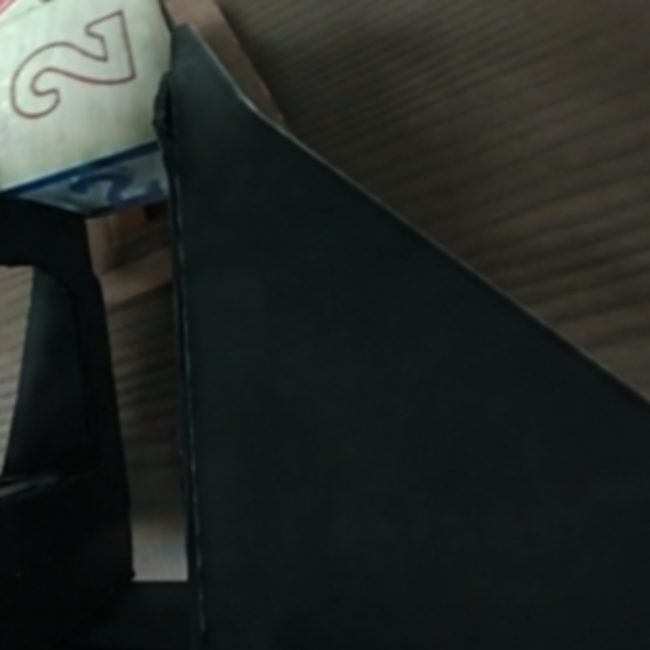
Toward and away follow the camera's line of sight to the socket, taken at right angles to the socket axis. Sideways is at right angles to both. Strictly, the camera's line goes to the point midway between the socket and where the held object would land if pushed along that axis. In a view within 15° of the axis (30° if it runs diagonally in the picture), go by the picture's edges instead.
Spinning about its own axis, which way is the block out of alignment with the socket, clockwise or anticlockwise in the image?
It's out clockwise.
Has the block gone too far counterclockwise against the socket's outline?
No
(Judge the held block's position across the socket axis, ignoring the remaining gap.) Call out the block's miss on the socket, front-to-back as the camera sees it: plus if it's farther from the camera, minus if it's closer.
-4.1 mm
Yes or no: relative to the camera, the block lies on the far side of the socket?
No
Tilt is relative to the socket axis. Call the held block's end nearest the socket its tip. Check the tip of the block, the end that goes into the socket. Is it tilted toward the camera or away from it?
Away from it
